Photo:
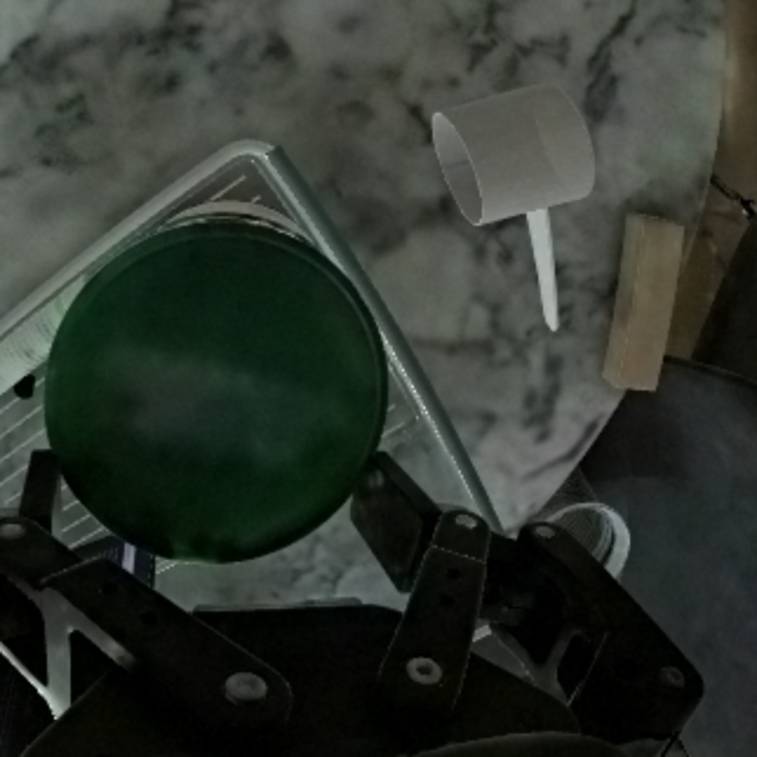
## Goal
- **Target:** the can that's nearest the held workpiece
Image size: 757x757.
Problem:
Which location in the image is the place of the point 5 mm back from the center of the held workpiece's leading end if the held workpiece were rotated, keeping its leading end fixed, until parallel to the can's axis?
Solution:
(219, 407)
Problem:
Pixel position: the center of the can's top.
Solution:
(225, 349)
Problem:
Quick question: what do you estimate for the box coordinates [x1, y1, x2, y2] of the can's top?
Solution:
[90, 212, 360, 469]
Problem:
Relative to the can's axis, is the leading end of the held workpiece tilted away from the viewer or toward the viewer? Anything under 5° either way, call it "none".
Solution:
Away
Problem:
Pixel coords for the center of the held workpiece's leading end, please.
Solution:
(220, 399)
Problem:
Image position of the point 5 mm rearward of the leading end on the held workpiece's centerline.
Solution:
(223, 404)
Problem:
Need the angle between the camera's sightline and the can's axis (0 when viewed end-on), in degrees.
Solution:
18
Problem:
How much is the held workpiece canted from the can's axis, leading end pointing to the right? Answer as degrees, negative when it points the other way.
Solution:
-12
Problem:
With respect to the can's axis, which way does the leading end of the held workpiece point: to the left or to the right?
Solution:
Left
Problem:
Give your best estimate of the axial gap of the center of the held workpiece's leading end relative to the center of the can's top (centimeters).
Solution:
4.54
